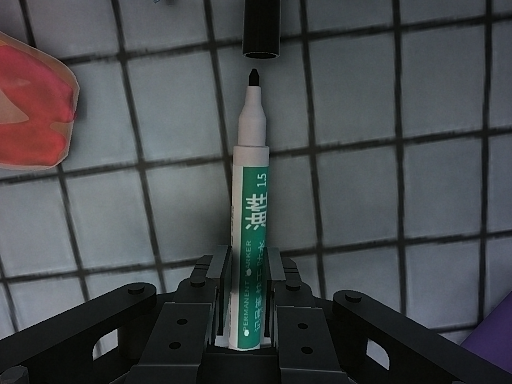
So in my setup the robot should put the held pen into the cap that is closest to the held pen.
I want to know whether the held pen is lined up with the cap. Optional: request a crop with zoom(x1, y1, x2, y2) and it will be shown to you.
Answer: zoom(180, 30, 300, 150)
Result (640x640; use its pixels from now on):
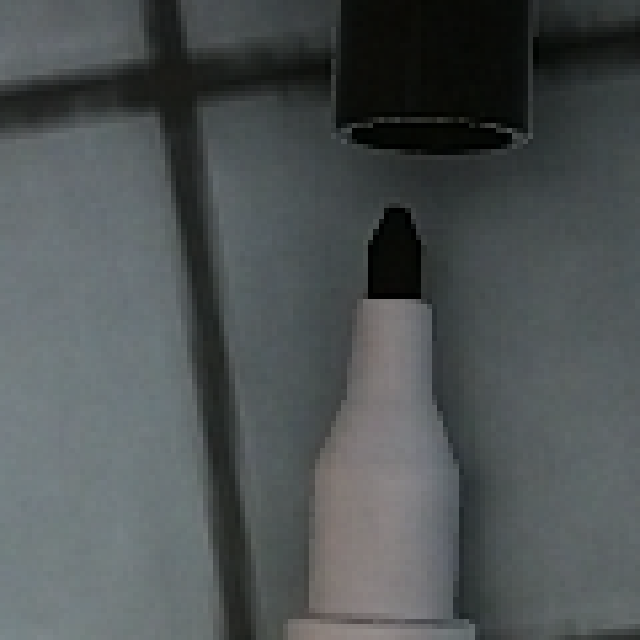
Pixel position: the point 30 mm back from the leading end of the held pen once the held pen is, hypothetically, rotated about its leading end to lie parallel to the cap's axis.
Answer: (386, 601)
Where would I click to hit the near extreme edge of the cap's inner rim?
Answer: (432, 121)
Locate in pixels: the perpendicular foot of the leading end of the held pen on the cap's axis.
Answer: (429, 203)
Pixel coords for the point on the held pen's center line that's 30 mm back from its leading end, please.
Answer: (382, 601)
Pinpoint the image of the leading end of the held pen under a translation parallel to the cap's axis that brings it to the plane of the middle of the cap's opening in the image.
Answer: (398, 142)
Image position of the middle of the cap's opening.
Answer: (431, 137)
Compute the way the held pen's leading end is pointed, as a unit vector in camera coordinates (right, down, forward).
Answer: [0.04, -0.98, -0.18]
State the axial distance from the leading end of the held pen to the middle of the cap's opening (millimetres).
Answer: 5 mm
